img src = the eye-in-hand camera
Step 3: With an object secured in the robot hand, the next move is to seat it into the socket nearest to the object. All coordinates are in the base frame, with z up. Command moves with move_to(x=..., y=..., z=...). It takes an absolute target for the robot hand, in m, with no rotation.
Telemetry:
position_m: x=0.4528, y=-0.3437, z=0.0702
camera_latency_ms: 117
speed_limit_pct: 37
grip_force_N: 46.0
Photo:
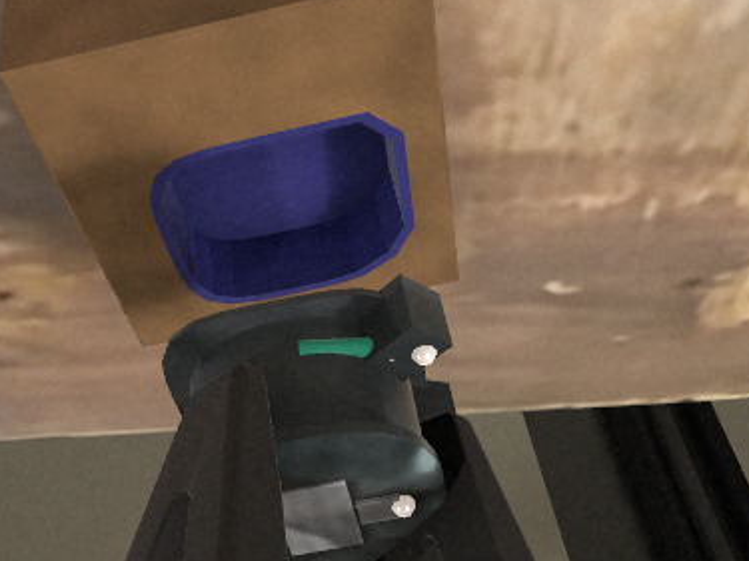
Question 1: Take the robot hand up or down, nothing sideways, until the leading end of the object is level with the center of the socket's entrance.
move_to(x=0.4528, y=-0.3437, z=0.0336)
